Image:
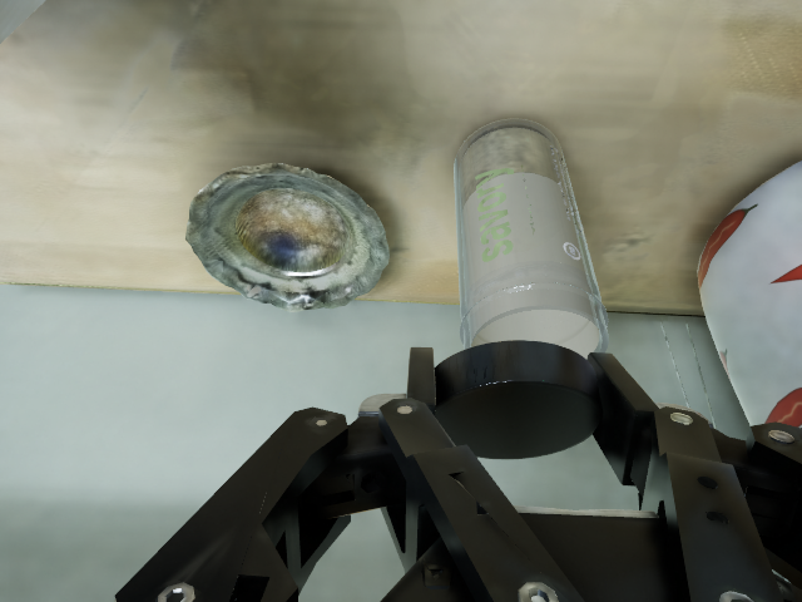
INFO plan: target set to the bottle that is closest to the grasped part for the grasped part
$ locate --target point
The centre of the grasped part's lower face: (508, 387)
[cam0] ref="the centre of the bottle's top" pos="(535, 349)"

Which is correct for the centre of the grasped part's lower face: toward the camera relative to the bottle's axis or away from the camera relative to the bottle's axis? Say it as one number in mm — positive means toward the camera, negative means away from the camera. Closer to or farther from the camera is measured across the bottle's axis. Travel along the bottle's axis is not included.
+4.2
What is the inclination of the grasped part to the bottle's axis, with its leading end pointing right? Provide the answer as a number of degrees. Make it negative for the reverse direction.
0
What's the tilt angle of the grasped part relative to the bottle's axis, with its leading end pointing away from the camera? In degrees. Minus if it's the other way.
-1
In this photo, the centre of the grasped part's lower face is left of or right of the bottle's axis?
Left
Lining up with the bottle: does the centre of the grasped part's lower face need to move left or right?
Right
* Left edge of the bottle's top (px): (464, 356)
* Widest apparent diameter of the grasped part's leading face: 170 px
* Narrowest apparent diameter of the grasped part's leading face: 85 px
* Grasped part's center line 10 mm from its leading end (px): (512, 417)
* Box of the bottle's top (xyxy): [463, 305, 609, 385]
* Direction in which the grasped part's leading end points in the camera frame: [0.03, -0.78, 0.63]
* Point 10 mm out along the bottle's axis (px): (539, 376)
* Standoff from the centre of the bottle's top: 15.4 mm
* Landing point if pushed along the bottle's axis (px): (504, 345)
